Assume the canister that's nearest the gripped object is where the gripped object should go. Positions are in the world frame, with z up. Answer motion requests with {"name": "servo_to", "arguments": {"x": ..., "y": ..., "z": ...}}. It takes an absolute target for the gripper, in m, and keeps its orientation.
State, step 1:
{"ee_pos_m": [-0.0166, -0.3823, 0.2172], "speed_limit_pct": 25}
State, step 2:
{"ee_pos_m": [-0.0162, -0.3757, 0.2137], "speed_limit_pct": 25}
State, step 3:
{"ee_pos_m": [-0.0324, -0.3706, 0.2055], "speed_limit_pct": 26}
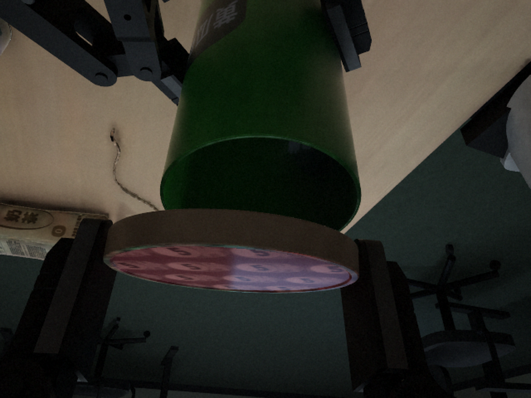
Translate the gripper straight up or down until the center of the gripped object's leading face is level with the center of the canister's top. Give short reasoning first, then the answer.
Now at [-0.0324, -0.3706, 0.2055]
Move by [0.0000, 0.0000, -0.0191]
x: -0.0324 + 0.0000 = -0.0324
y: -0.3706 + 0.0000 = -0.3706
z: 0.2055 - 0.0191 = 0.1864
=> {"name": "servo_to", "arguments": {"x": -0.0324, "y": -0.3706, "z": 0.1864}}
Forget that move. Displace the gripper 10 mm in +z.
{"name": "servo_to", "arguments": {"x": -0.0324, "y": -0.3706, "z": 0.2155}}
